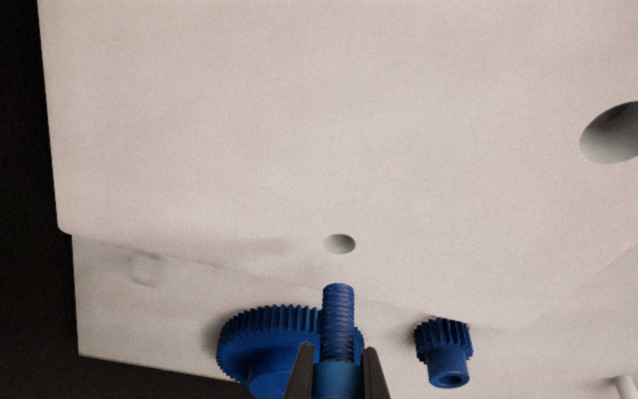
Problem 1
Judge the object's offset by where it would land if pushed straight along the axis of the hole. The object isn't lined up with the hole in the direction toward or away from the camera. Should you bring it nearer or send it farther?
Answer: Farther

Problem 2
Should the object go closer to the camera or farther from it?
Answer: Farther

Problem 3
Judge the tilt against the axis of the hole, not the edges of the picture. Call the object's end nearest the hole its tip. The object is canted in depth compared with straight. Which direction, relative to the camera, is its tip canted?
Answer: Toward the camera
